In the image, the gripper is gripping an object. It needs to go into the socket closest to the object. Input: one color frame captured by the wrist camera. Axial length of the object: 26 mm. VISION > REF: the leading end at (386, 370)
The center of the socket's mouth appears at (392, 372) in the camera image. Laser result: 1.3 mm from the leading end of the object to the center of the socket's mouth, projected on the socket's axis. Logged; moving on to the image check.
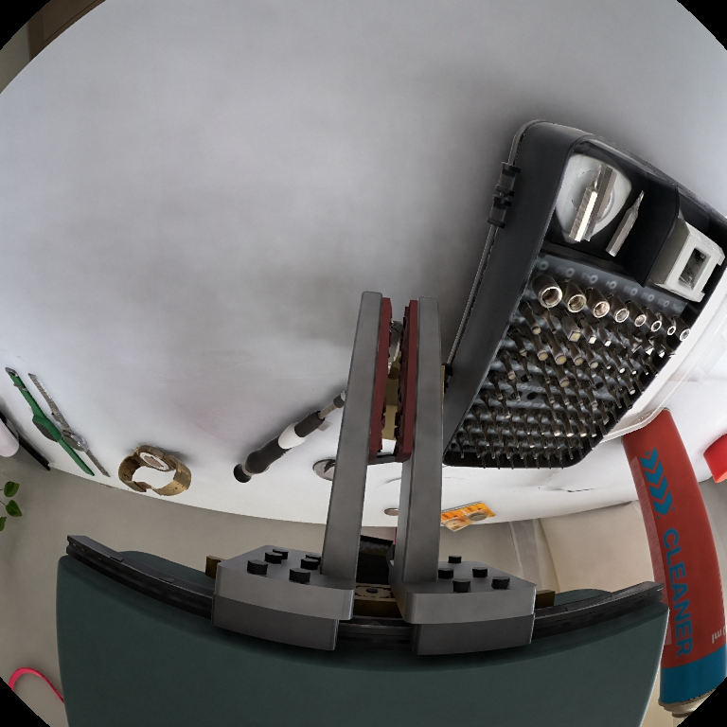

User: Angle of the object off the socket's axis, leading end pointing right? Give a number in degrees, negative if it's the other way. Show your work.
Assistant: Leading end at (386, 370)
20 mm back along its center line: (393, 337)
If it were straight, that would be at (397, 338)
The difference has a component of 3.6 px left
At about 3.35 px/mm, that's 3.6 / 3.35 = 1.1 mm
Its tail end leans asin(1.1 / 20) = 3° that way, so its leading end points right
So: 3

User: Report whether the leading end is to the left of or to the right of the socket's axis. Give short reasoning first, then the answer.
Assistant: Leading end at (386, 370), socket at (392, 372)
Gap along the axis ≈ 1.3 mm
Pushed straight in, it lands at (386, 371)
Its miss has a component of 6.7 px left
Scale that way ≈ 2.82 px/mm
Offset = 6.7 / 2.82 = 2.4 mm
So: Left

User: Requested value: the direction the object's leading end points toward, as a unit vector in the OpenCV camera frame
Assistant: [-0.05, 0.50, 0.87]

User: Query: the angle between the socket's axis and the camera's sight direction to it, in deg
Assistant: 30
